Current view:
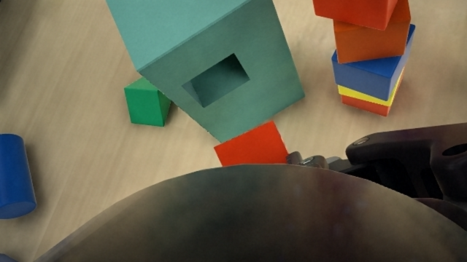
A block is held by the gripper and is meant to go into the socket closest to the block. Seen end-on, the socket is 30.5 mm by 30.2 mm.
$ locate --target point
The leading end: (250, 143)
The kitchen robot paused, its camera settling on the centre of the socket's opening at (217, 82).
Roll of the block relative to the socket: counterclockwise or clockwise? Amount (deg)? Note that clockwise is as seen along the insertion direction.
2° clockwise
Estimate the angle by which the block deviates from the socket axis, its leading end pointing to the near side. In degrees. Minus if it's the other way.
0
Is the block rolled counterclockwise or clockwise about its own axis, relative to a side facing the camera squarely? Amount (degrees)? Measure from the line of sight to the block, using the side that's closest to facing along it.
6° counterclockwise
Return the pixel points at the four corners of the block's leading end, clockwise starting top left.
(213, 146), (272, 119), (283, 140), (231, 163)
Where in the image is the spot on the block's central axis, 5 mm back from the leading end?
(254, 152)
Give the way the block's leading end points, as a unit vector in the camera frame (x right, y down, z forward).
[-0.33, -0.85, 0.41]
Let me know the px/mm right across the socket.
1.9
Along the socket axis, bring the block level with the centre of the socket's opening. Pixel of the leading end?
(217, 82)
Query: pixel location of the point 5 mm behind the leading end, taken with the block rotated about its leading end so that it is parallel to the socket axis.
(255, 151)
